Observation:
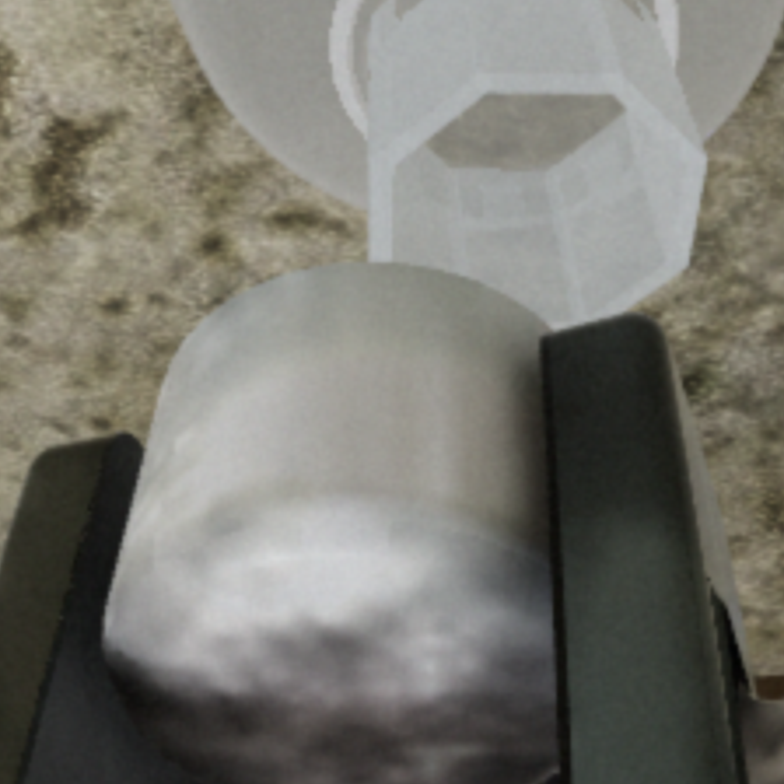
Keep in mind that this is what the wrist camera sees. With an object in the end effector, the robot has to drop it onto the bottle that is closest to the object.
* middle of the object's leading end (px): (375, 438)
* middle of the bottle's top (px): (537, 216)
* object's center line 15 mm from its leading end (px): (365, 612)
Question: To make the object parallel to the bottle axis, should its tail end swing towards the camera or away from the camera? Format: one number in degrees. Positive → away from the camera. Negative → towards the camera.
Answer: 4
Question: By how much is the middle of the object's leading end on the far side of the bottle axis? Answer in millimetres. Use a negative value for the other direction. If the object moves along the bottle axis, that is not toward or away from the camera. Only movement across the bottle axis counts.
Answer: 10.2
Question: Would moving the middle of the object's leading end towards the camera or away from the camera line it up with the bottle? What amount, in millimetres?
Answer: 10.2 mm towards
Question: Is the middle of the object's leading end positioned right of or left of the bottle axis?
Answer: left
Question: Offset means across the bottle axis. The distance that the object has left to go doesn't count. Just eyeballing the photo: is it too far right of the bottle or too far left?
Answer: It's too far left.
